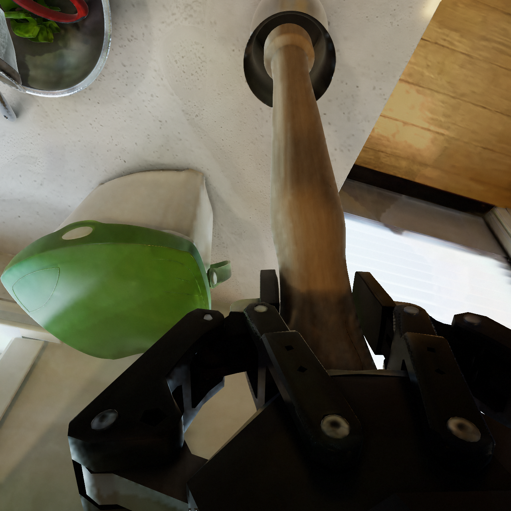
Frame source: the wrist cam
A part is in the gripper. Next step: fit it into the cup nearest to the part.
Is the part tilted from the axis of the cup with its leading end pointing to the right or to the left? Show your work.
Leading end at (287, 48)
50 mm back along its center line: (291, 81)
If it were straight, that would be at (287, 67)
The difference has a component of 4.4 px to the right
At about 1.36 px/mm, that's 4.4 / 1.36 = 3.2 mm
Its back end leans asin(3.2 / 50) = 4° that way, so its leading end points to the left
Answer: left
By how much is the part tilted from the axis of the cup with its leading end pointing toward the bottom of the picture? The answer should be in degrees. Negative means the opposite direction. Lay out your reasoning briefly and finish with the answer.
Leading end at (287, 48)
50 mm back along its center line: (291, 81)
If it were straight, that would be at (287, 67)
The difference has a component of 14.8 px toward the bottom of the picture
At about 1.47 px/mm, that's 14.8 / 1.47 = 10.1 mm
Its back end leans asin(10.1 / 50) = 12° that way, so its leading end points toward the top of the picture
Answer: -12
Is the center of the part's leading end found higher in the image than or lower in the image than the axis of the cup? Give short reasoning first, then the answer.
Leading end at (287, 48), cup at (289, 64)
Gap along the axis ≈ 10.2 mm
Pushed straight in, it lands at (287, 45)
Its miss has a component of 19.4 px toward the top of the picture
Scale that way ≈ 1.3 px/mm
Offset = 19.4 / 1.3 = 14.9 mm
Answer: higher
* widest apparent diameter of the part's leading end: 50 px
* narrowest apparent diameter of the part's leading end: 46 px
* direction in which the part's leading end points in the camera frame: [0.00, -0.82, 0.57]
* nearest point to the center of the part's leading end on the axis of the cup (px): (289, 68)
